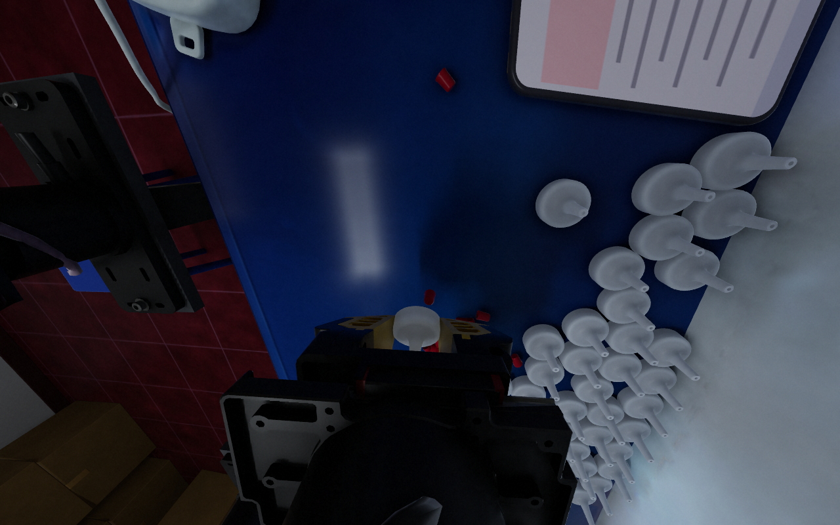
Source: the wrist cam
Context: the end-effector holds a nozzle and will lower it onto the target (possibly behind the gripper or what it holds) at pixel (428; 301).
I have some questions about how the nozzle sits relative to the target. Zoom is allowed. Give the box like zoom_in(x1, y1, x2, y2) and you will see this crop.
zoom_in(350, 290, 450, 390)
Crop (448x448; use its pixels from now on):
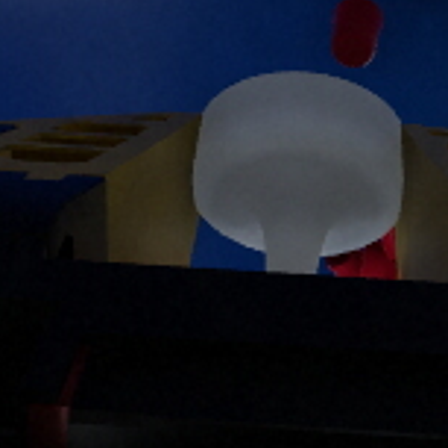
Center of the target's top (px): (352, 52)
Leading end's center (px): (301, 138)
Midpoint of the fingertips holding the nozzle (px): (300, 157)
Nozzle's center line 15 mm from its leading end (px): (295, 225)
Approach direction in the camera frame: [0.13, -0.40, 0.91]
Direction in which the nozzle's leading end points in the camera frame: [0.06, -0.65, 0.76]
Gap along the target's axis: 1.1 cm
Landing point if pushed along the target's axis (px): (311, 95)

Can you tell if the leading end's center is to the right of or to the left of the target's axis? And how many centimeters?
Left, 0.5 cm

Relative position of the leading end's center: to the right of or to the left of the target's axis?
Left

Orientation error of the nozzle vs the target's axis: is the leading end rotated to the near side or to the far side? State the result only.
Near side

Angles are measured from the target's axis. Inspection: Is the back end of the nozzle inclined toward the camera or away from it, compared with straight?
The back end is inclined 15.9° away from the camera.

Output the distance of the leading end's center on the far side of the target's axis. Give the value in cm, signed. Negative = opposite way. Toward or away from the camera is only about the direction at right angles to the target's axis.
1.0

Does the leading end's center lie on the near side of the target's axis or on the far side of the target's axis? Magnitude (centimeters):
Far side, 1.0 cm

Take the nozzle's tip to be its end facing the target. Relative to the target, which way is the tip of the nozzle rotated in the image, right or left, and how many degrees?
Left, 6.4 degrees
